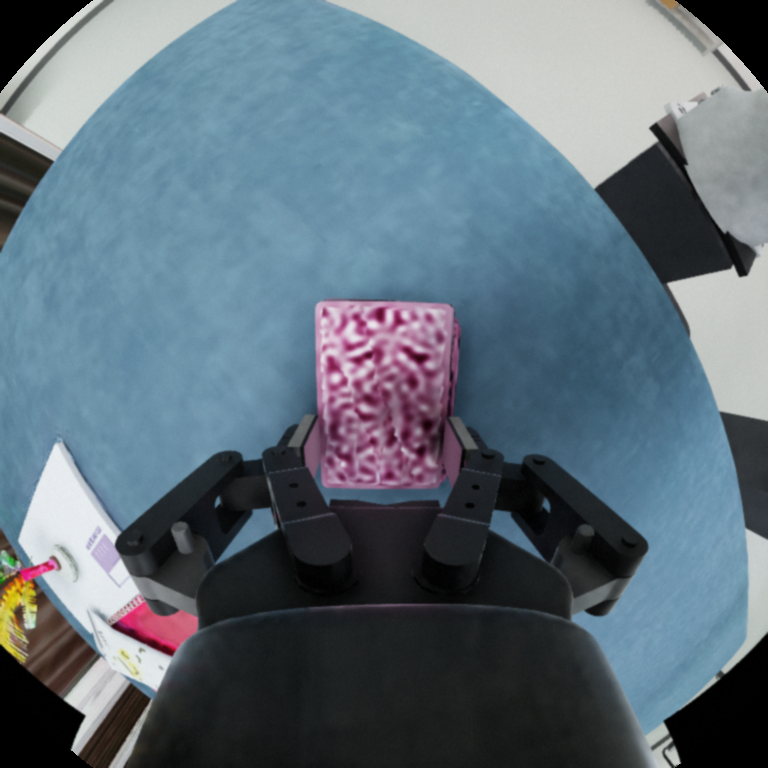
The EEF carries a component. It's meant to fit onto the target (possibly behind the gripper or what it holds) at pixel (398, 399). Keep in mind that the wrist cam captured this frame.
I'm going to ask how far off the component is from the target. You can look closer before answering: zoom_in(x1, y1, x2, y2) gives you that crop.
zoom_in(170, 210, 540, 580)
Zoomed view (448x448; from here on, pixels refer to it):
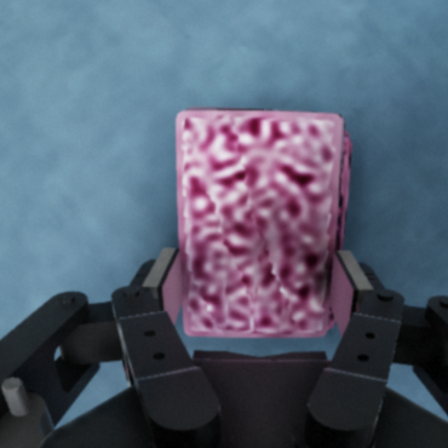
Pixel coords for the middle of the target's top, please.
(276, 229)
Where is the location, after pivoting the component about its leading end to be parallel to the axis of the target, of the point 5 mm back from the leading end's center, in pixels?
(260, 229)
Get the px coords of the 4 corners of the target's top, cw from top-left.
(212, 120), (350, 129), (334, 330), (203, 324)
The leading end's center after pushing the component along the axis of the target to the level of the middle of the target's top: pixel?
(259, 222)
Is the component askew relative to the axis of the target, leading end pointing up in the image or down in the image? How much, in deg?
up, 9 degrees
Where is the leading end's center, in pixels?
(259, 228)
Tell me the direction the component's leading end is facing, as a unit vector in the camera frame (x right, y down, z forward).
[-0.02, -0.24, 0.97]
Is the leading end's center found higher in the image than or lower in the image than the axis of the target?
higher
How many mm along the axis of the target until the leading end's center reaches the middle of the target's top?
Can't tell exactly from nearly end-on: roughly 4 to 22 mm. A look from the side would settle it.
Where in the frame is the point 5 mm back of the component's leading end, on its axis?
(260, 231)
